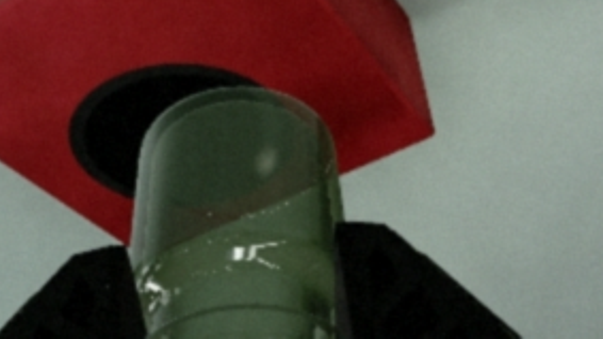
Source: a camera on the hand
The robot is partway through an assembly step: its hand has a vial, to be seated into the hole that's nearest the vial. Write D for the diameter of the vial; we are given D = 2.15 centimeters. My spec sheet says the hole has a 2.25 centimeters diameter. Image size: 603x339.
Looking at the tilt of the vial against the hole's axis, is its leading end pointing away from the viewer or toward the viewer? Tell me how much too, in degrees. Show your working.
If it were straight, the vial would be seen about 52° from end-on
It's seen about 47° from end-on
Its tail end leans 52 - 47 = 5° toward the viewer, so its leading end points away from the viewer
Answer: away, 5°
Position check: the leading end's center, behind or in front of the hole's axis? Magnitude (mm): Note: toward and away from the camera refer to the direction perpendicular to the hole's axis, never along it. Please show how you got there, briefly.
Leading end at (238, 154), hole at (183, 141)
Gap along the axis ≈ 4.0 mm
Pushed straight in, it lands at (238, 127)
Its miss has a component of 14.2 px toward the viewer
Scale that way ≈ 5.57 px/mm
Offset = 14.2 / 5.57 = 2.5 mm
Answer: in front, 2.5 mm
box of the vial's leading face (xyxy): [141, 83, 334, 217]
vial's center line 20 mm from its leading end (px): (241, 312)
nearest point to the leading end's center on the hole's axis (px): (182, 169)
